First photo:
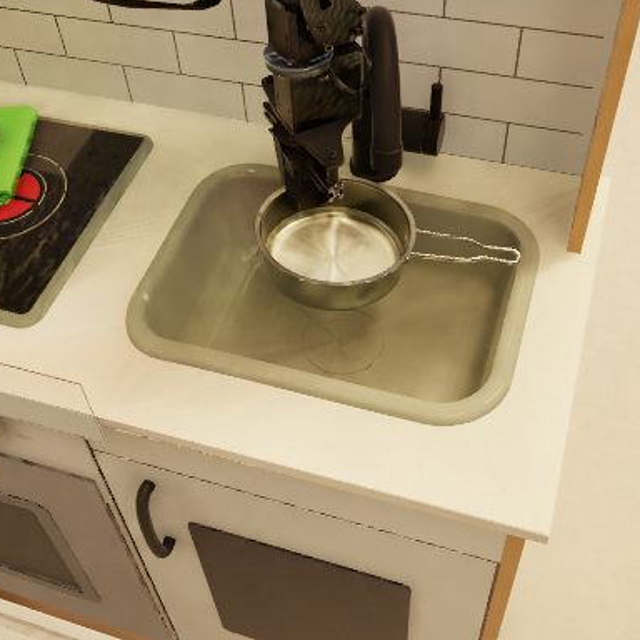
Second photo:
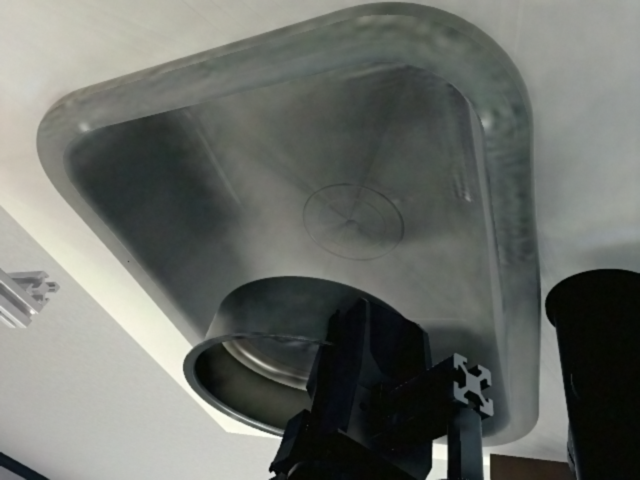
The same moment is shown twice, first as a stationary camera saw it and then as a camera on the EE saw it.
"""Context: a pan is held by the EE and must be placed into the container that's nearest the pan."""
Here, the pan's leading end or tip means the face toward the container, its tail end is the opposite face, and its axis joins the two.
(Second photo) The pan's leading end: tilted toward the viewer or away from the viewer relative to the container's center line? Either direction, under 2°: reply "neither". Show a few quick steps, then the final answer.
Leading end at (317, 336)
20 mm back along its center line: (308, 378)
If it were straight, that would be at (305, 376)
The difference has a component of 0.6 px away from the viewer
At about 1.11 px/mm, that's 0.6 / 1.11 = 0.5 mm
Its tail end leans asin(0.5 / 20) = 1° that way, so its leading end points toward the viewer
Answer: neither
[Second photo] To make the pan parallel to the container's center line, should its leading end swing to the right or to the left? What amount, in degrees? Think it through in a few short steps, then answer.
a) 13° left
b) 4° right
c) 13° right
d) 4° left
Leading end at (317, 336)
20 mm back along its center line: (308, 378)
If it were straight, that would be at (305, 376)
The difference has a component of 3.5 px to the right
At about 2.43 px/mm, that's 3.5 / 2.43 = 1.4 mm
Its tail end leans asin(1.4 / 20) = 4° that way, so its leading end points to the left
Answer: b
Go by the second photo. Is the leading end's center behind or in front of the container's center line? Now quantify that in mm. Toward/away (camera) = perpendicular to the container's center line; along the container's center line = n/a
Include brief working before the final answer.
The second photo: leading end at (317, 336), container at (319, 321)
The first photo: leading end at (333, 260), container at (334, 272)
Let g be the gap along the axis, d the offset away from the second photo's camera, and s the offset to the right in the second photo
s ≈ 1.1 mm
In the second photo it looks 6.3 mm out along the axis: 0.84 g + 0.54 d = 6.3
In the first photo it looks 7.5 mm out along the axis: 0.67 g - 0.55 d + 0.49 s = 7.5
Solving: g = 8.8 mm, d = -2.0 mm
Answer: In front, 2.0 mm
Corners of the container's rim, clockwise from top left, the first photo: (221, 163), (532, 218), (484, 415), (124, 330)
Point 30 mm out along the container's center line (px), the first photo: (333, 239)
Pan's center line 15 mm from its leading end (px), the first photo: (334, 243)
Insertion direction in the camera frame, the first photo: [0.07, 0.65, 0.76]
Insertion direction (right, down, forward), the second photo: [0.25, -0.69, 0.68]
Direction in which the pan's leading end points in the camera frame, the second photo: [0.18, -0.73, 0.66]
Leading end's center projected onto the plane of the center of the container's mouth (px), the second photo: (322, 320)
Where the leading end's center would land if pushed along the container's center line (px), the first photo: (333, 270)
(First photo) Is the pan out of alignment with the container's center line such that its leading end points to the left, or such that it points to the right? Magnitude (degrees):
Left, 4°
